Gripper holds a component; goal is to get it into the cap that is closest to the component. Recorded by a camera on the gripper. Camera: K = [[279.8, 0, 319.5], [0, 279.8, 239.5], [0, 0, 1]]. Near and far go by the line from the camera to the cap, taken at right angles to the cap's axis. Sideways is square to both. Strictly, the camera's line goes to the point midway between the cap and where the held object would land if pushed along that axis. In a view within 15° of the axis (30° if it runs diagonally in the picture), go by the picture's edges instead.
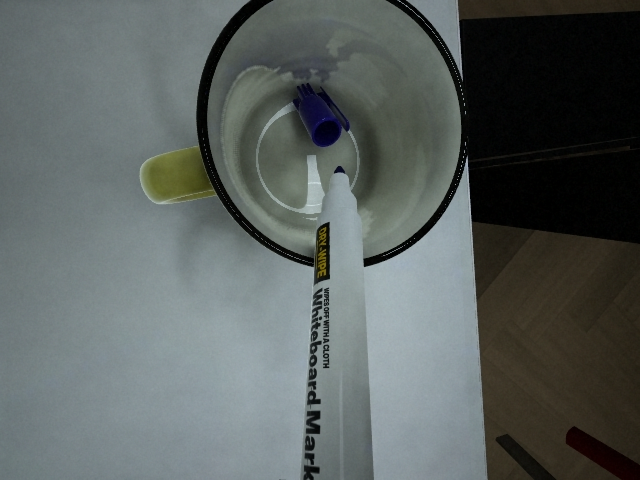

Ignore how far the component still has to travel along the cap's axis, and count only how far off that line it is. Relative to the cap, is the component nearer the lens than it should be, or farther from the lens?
Nearer
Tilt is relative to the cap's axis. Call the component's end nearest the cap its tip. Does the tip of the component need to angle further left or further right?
Further left
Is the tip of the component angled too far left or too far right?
Too far right
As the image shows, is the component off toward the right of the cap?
No
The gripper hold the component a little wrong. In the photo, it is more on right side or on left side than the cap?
Left side
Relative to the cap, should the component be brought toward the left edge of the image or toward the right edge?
It should be brought toward the right edge.
